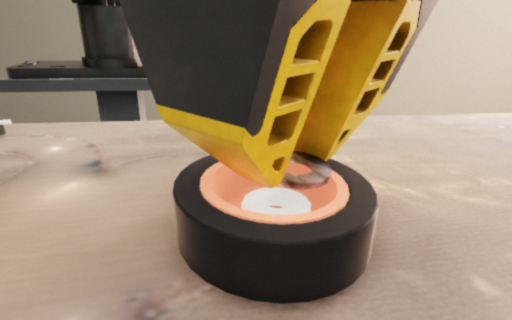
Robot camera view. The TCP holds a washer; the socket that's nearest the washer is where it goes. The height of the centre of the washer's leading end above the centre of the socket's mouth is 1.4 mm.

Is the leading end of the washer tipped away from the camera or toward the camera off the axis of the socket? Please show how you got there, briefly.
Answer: If it were straight, the washer would be seen about 66° from end-on
It's seen about 63° from end-on
Its rear end leans 66 - 63 = 3° toward the camera, so its leading end points away from the camera
Final answer: away
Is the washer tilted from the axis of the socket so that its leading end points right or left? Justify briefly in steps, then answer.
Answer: Leading end at (294, 170)
10 mm back along its center line: (297, 145)
If it were straight, that would be at (296, 144)
The difference has a component of 1.6 px right
At about 2.89 px/mm, that's 1.6 / 2.89 = 0.6 mm
Its rear end leans asin(0.6 / 10) = 3° that way, so its leading end points left
Final answer: left
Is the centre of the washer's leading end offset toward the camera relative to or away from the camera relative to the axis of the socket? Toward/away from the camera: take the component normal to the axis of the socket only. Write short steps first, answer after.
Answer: Leading end at (294, 170), socket at (273, 180)
Gap along the axis ≈ 1.4 mm
Pushed straight in, it lands at (294, 174)
Its miss has a component of 7.6 px away from the camera
Scale that way ≈ 1.18 px/mm
Offset = 7.6 / 1.18 = 6.4 mm
Final answer: away
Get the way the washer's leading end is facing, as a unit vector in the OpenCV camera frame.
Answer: [-0.07, 0.90, 0.43]
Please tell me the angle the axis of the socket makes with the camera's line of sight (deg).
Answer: 65°
